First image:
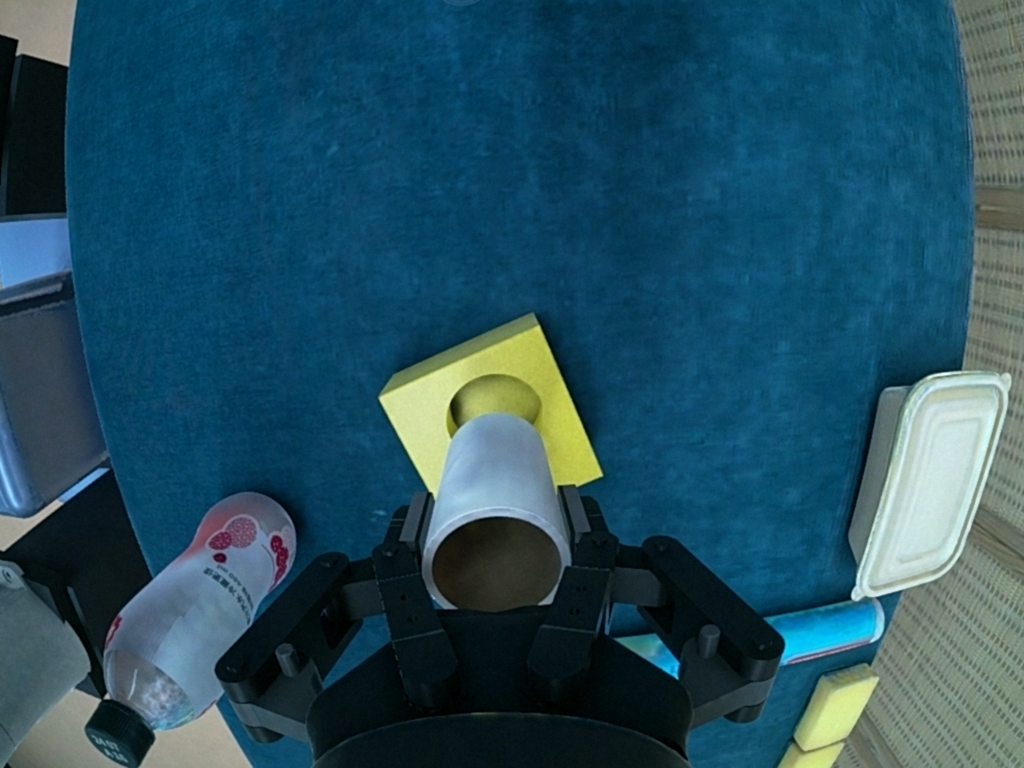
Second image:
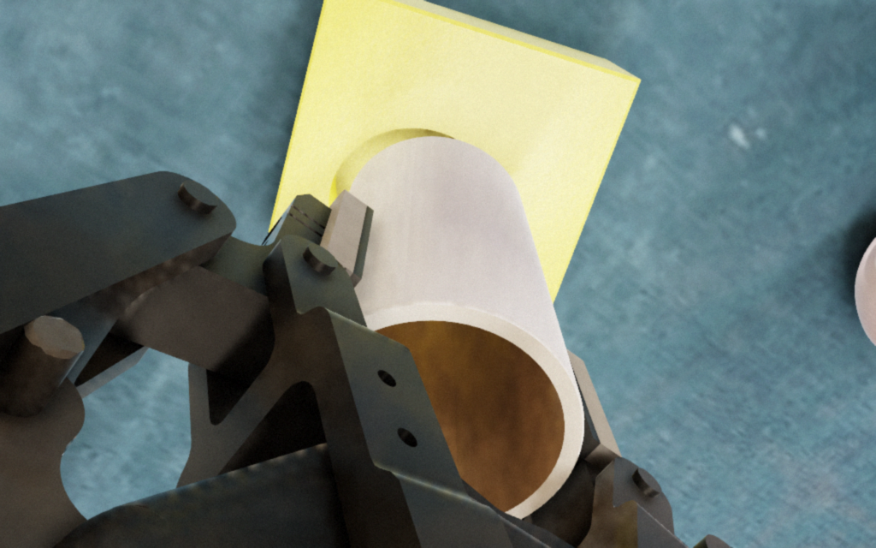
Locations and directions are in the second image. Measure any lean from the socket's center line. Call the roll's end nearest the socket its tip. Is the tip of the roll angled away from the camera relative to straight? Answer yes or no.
no
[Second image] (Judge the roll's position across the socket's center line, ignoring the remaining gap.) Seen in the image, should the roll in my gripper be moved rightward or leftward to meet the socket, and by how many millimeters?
Leftward, 6 mm
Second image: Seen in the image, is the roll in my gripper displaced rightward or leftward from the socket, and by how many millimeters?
Rightward, 6 mm
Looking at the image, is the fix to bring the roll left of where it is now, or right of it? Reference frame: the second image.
The fix is to bring it left.
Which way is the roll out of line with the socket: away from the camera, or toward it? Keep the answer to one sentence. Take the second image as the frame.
It is out of line toward the camera.
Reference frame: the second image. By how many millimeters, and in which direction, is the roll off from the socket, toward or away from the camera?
7 mm toward the camera
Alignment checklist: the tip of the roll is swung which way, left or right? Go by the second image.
right
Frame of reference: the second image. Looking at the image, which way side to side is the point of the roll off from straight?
Right
